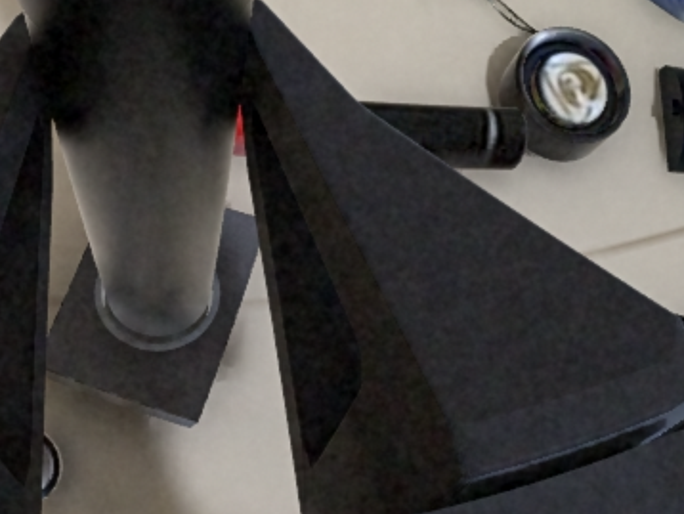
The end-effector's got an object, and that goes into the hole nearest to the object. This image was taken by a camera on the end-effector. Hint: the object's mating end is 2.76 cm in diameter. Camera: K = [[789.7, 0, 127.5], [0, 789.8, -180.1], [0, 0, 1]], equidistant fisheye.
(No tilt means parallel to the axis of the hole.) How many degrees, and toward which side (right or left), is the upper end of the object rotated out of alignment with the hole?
2° to the left
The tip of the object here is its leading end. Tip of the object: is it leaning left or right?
Right.
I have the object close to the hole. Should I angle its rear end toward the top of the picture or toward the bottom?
Bottom
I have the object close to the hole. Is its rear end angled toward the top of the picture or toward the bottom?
Top
